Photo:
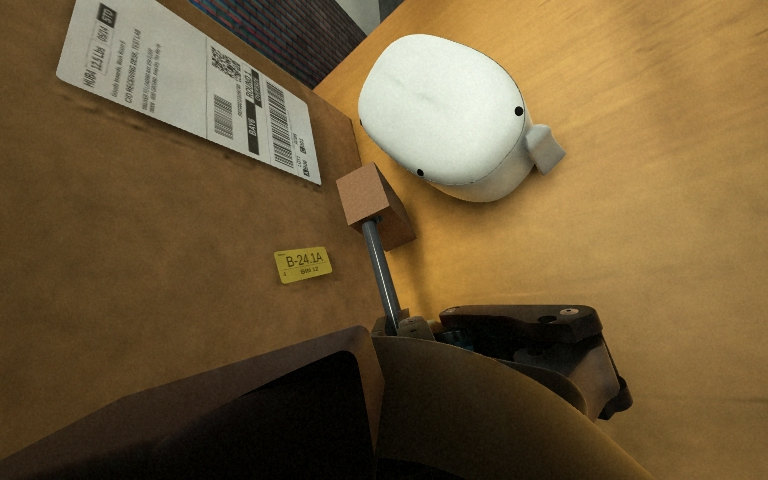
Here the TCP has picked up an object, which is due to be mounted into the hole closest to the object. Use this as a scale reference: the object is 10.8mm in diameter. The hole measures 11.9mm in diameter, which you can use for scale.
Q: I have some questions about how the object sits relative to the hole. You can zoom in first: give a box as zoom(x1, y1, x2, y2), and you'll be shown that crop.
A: zoom(310, 180, 410, 280)
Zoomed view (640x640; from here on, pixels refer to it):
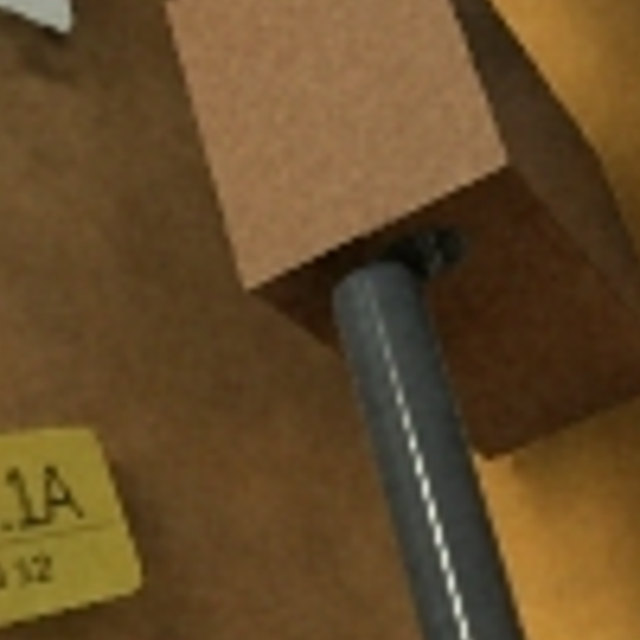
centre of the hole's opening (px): [419, 258]
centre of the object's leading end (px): [373, 283]
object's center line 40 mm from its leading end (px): [458, 582]
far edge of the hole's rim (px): [425, 279]
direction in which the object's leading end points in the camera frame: [-0.26, -0.85, 0.46]
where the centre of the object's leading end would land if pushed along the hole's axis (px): [367, 264]
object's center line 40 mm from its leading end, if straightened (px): [469, 588]
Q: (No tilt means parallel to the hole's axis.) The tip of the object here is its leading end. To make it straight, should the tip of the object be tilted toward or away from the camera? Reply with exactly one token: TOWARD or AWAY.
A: TOWARD
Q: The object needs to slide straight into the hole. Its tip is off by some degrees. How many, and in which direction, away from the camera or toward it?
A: 4.1 degrees, away from the camera.
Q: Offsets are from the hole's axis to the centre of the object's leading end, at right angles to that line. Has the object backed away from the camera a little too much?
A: No
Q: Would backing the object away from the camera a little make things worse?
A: No
